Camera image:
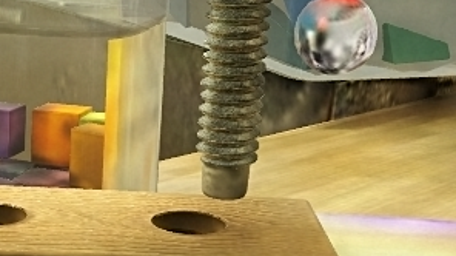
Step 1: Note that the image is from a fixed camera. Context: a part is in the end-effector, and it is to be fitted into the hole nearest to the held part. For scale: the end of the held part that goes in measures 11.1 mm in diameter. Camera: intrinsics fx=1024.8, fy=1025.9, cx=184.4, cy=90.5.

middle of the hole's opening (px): (189, 222)
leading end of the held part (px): (223, 193)
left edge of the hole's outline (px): (152, 219)
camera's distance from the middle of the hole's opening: 19.0 cm
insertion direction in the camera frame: [-0.06, 0.98, 0.18]
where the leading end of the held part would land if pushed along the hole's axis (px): (221, 223)

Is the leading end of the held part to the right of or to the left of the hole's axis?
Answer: right

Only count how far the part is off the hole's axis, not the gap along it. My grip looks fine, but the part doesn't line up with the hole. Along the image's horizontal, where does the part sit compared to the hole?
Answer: To the right of it.

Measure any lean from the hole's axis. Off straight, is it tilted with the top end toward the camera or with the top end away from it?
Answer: Top toward

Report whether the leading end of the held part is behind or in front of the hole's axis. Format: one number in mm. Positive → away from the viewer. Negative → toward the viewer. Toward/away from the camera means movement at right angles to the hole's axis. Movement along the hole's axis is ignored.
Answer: +0.7
